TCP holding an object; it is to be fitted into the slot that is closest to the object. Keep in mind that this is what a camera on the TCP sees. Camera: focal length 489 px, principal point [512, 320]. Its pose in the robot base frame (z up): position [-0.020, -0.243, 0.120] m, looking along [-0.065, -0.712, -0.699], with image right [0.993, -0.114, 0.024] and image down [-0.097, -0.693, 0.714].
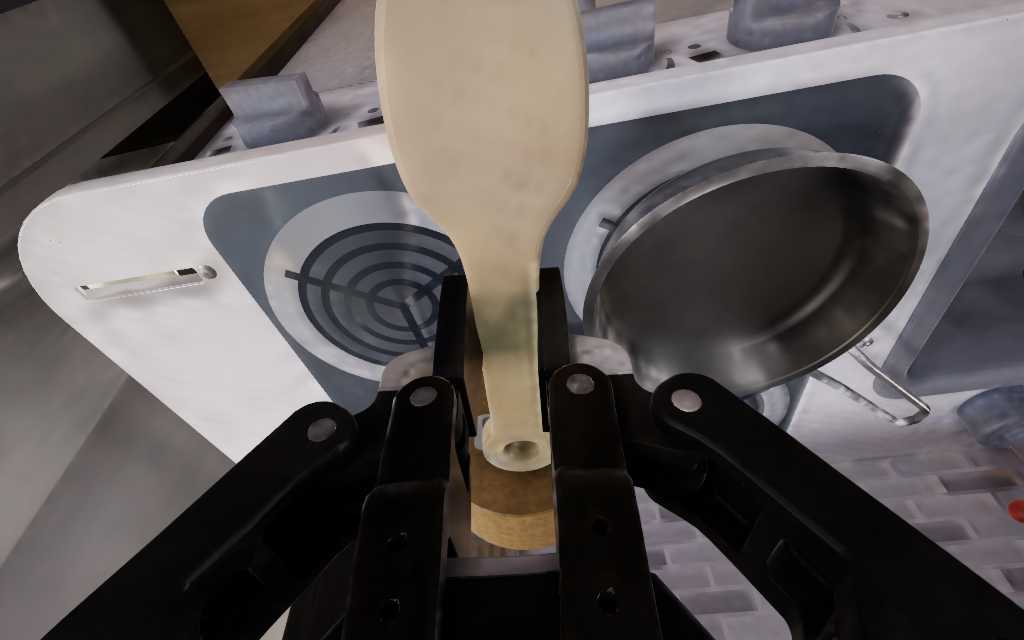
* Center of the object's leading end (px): [523, 460]
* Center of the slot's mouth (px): [520, 429]
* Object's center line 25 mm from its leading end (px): [519, 420]
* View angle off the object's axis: 32°
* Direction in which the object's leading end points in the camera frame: [0.07, 0.74, 0.67]
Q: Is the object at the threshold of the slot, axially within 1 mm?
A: Yes
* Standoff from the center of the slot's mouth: 0.8 mm
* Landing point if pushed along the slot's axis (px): [523, 462]
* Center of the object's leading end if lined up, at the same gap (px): [520, 428]
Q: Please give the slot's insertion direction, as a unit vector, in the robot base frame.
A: [-0.04, -1.00, 0.00]
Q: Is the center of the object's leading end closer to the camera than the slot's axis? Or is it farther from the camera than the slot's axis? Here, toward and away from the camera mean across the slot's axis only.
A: Closer
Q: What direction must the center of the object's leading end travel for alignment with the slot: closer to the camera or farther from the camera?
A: Farther
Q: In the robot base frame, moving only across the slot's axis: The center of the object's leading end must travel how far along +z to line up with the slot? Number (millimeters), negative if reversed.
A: -14.0
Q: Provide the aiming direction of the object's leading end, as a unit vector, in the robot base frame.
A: [-0.05, -1.00, 0.06]
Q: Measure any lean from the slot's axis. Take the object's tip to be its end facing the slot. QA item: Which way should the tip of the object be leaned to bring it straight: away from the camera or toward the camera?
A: The tip should be leaned 3° away from the camera.
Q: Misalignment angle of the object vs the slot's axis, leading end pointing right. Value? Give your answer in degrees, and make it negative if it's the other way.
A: 0
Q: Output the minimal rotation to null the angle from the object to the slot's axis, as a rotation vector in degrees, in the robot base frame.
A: [3, 0, 0]
